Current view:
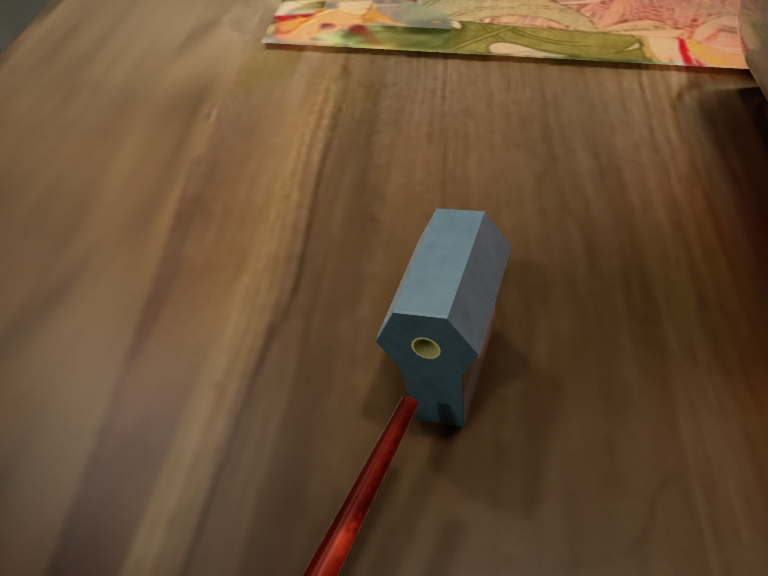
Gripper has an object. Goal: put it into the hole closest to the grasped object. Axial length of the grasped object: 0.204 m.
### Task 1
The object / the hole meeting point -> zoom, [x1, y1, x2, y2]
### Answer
[310, 310, 500, 500]
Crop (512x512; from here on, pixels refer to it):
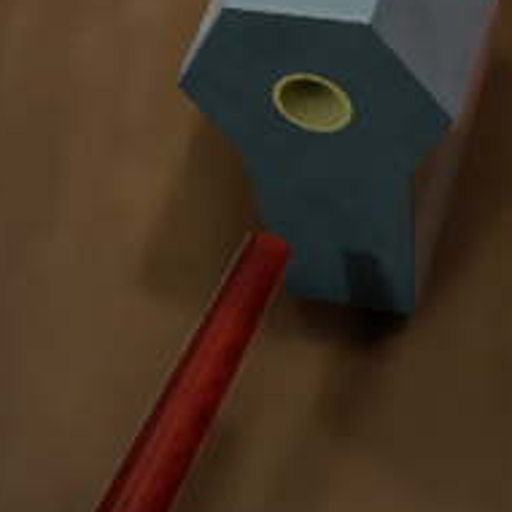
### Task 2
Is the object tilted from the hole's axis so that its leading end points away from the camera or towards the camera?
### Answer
Towards
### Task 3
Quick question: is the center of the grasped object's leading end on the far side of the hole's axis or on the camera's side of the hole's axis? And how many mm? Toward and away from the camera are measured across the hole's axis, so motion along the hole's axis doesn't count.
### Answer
3.6 mm to the far side
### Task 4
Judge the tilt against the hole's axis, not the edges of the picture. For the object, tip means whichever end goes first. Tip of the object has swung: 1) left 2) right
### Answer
2
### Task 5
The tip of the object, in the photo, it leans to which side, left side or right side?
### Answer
right
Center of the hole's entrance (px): [312, 103]
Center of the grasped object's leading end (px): [274, 238]
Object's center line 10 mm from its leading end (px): [215, 348]
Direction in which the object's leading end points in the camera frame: [0.43, -0.67, 0.61]
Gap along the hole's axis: 9.9 mm
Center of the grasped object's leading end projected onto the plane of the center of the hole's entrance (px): [311, 134]
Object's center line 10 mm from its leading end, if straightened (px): [233, 351]
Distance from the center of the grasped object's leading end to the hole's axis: 3.7 mm
